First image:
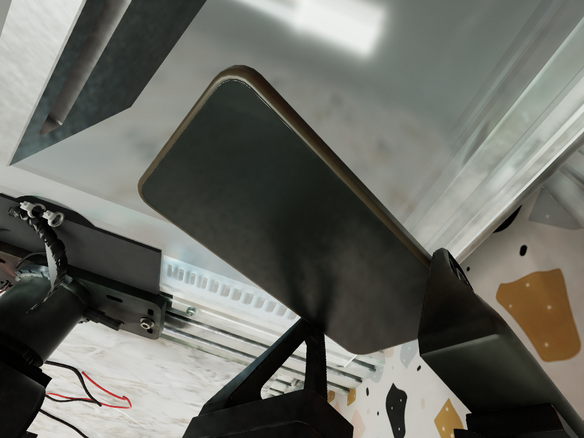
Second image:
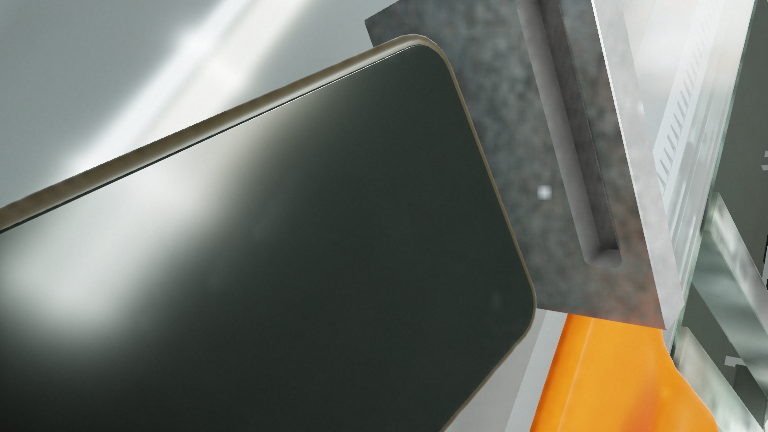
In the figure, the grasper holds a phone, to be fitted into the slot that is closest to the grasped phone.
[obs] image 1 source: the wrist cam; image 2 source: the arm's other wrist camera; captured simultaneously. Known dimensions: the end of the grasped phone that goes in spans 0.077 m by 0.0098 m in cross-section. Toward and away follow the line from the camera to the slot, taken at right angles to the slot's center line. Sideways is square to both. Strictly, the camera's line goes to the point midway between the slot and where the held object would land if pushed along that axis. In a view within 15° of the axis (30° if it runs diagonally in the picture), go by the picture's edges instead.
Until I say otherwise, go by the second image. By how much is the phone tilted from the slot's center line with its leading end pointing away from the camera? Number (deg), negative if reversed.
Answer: -2
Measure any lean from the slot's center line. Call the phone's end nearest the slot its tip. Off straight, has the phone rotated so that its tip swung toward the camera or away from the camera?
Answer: Toward the camera
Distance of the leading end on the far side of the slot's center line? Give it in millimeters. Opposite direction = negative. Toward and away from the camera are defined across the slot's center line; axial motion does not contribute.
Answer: 4.4
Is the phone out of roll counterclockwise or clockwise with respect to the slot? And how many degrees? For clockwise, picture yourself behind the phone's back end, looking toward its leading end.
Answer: counterclockwise, 1°
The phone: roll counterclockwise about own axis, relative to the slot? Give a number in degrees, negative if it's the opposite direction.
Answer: 1
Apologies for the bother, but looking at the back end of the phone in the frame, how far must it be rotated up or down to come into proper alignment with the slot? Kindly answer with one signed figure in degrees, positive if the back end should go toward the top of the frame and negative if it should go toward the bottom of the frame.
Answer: +2°
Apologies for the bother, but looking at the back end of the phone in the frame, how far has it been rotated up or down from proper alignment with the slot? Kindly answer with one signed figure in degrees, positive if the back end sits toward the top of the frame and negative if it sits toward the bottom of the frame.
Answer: -2°
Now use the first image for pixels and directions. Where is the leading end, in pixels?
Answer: [175, 131]
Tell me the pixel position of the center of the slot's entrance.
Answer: [89, 56]
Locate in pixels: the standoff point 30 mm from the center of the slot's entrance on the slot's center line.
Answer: [165, 128]
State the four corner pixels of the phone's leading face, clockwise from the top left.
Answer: [221, 66], [230, 60], [144, 175], [132, 186]
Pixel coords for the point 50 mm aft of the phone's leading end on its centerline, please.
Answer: [271, 214]
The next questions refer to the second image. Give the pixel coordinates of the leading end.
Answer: [483, 184]
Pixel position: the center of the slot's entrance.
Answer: [571, 141]
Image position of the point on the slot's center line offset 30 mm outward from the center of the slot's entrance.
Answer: [511, 186]
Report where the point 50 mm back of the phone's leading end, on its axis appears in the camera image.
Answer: [326, 306]
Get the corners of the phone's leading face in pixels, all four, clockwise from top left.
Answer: [419, 56], [447, 43], [542, 300], [512, 295]
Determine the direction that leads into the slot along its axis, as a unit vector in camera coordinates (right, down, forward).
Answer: [0.70, -0.44, 0.56]
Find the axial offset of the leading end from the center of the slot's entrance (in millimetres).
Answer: 32.3 mm
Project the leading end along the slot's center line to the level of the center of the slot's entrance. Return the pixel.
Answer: [551, 138]
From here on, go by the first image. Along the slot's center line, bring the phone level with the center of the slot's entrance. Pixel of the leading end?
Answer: [99, 58]
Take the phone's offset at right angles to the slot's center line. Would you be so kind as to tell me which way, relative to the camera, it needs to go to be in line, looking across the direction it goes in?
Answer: Toward the camera
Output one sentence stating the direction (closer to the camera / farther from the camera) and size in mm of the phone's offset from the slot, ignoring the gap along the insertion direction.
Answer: The phone is 5.7 mm farther from the camera.
